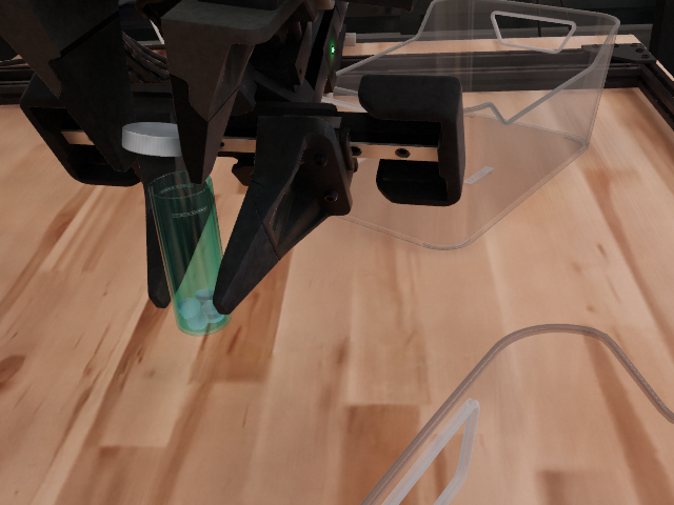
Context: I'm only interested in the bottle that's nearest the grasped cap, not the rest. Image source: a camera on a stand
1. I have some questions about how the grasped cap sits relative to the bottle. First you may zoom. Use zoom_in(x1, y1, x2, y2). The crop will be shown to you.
zoom_in(90, 80, 240, 230)
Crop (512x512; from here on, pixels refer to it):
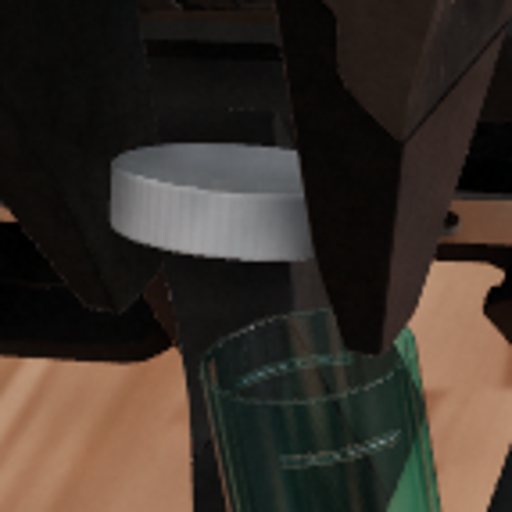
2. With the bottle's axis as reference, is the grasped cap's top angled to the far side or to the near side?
far side
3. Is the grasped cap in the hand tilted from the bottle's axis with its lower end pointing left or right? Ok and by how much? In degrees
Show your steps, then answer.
Lower end at (242, 231)
10 mm back along its center line: (246, 134)
If it were straight, that would be at (226, 139)
The difference has a component of 20.3 px right
At about 10.09 px/mm, that's 20.3 / 10.09 = 2.0 mm
Its top leans asin(2.0 / 10) = 12° that way, so its lower end points left
Final answer: left, 12°
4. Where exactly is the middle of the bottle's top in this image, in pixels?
(307, 352)
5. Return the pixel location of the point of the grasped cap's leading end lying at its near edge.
(251, 261)
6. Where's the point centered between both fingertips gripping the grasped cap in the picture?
(245, 323)
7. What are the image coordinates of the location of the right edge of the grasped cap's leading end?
(372, 238)
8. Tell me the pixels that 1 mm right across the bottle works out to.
9.7
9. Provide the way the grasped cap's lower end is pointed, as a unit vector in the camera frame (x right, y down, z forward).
[-0.11, 0.94, 0.32]
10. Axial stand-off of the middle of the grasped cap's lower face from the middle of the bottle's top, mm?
14.1 mm
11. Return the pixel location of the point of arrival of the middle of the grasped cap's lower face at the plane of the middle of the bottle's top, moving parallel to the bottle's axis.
(264, 355)
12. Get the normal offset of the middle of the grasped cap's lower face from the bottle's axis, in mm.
4.5 mm
